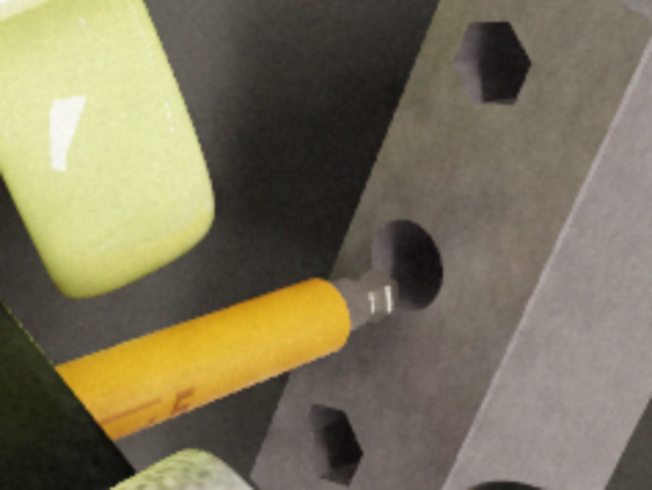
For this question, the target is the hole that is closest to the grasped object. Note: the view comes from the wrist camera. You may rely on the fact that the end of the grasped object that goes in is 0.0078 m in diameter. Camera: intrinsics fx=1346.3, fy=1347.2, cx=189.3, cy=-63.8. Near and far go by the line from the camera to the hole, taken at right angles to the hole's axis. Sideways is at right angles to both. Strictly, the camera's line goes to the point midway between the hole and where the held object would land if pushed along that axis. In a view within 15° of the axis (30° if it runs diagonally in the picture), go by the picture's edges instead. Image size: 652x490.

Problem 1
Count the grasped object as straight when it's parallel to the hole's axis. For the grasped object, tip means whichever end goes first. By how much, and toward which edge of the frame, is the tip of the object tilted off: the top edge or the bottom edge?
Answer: 3° toward the top edge
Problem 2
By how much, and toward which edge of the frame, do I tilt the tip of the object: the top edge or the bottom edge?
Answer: 3° toward the bottom edge
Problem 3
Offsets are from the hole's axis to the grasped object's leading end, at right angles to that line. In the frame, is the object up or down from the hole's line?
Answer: It's down from the line in the frame.
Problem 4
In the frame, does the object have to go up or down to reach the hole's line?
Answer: It has to go up in the frame.
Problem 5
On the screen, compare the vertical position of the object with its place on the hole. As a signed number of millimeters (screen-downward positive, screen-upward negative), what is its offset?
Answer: +2.1 mm
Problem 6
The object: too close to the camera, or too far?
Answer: Too far
